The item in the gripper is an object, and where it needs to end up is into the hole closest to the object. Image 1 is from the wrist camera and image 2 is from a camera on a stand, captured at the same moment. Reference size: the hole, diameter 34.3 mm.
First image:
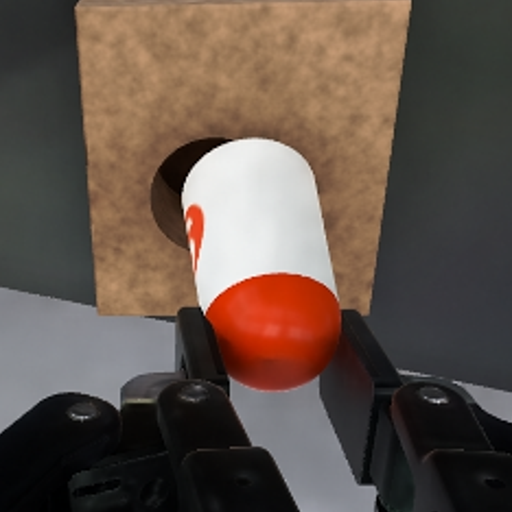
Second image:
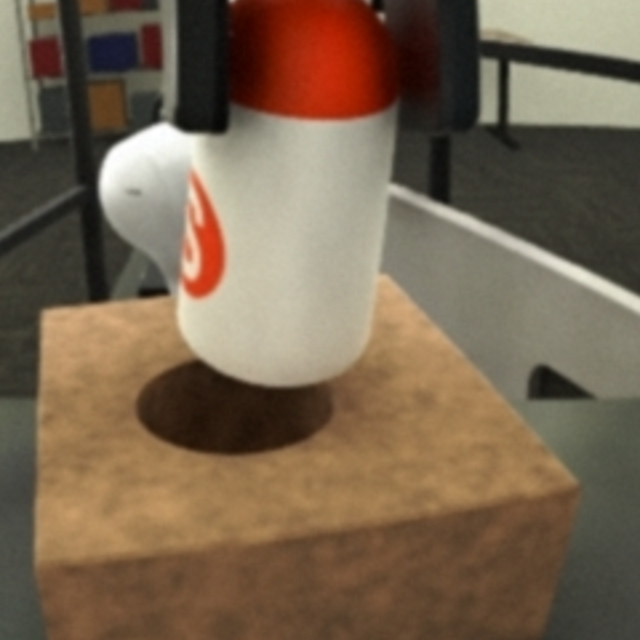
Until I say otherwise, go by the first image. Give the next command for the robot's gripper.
Swing the object's back end 15° toward the viewer, pivoting on its leading end. Shift the object 9.0 mm to the left and 5.5 mm away from the viewer. Then guide it straight in.
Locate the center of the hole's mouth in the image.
(213, 198)
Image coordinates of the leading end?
(247, 188)
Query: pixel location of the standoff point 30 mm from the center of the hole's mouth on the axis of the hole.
(217, 248)
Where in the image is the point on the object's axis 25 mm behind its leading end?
(259, 254)
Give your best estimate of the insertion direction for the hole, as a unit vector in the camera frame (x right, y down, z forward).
[0.04, -0.51, 0.86]
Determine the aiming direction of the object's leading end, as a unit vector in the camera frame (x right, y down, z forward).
[-0.02, -0.71, 0.70]
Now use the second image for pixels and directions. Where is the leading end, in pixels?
(272, 328)
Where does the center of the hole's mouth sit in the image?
(235, 399)
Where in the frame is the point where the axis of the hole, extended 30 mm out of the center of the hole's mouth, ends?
(229, 232)
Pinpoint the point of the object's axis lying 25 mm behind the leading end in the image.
(287, 204)
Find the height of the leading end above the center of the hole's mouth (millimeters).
9.4 mm
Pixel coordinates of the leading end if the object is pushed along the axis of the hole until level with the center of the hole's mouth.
(273, 376)
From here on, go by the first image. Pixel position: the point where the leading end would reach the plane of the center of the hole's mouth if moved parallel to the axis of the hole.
(244, 175)
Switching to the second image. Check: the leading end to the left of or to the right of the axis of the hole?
right
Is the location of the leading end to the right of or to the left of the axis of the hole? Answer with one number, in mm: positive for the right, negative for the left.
6.7
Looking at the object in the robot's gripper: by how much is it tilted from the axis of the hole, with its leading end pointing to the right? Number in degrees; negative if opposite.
-6
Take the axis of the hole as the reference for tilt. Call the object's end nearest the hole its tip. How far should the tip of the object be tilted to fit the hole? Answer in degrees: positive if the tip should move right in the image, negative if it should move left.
+6°
